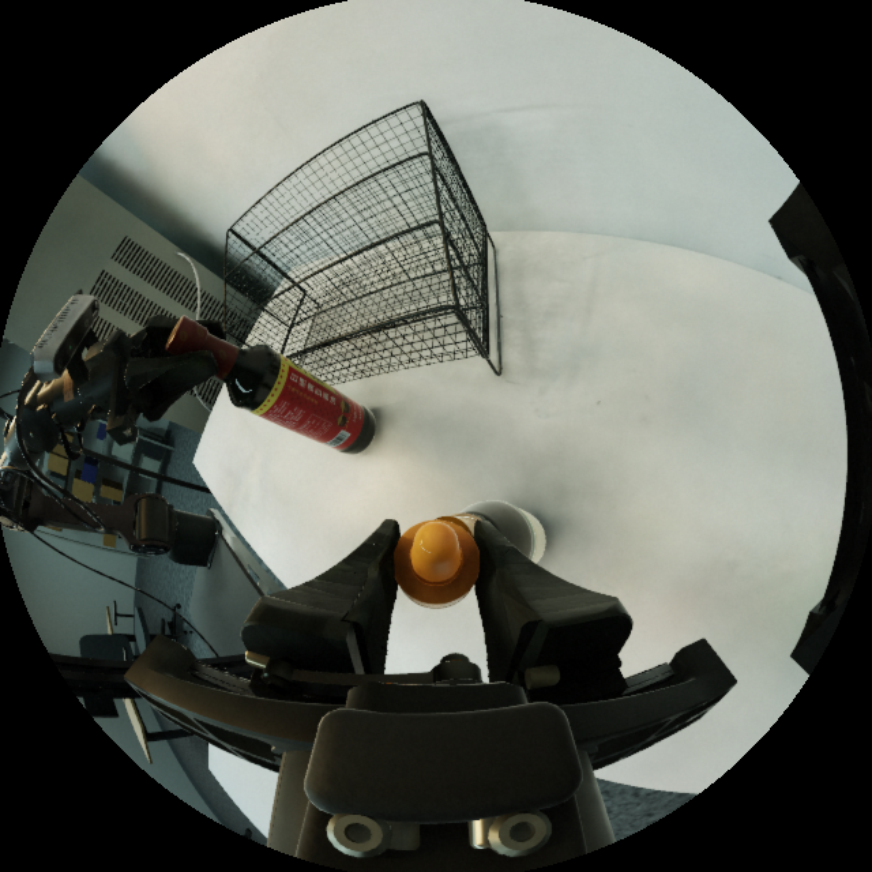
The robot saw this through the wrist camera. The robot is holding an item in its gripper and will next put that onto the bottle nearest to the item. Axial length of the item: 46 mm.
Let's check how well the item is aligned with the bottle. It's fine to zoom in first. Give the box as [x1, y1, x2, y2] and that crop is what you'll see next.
[210, 400, 490, 680]
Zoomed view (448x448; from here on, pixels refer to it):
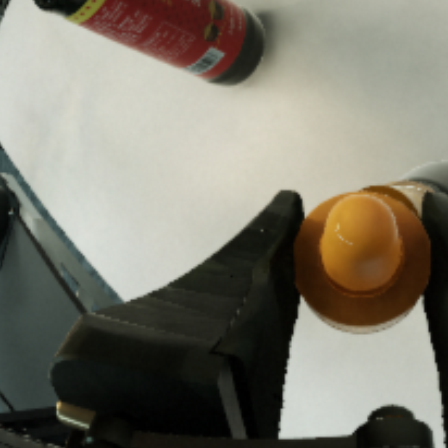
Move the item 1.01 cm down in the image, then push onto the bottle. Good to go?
Not yet. That move goes the wrong way. Tilt the item's tail end 13° down in the image and 27° farther from the camera, pivoting on its leading end. Shift the item 1.01 cm up in the image. Then slide it straight on.
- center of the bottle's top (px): [377, 231]
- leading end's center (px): [361, 272]
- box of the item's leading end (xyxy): [298, 213, 424, 334]
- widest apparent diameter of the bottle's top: 93 px
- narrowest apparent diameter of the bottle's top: 86 px
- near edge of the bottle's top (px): [422, 225]
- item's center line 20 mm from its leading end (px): [361, 255]
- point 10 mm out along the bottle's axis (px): [360, 231]
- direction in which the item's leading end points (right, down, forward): [0.00, 0.58, 0.82]
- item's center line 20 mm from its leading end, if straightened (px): [319, 279]
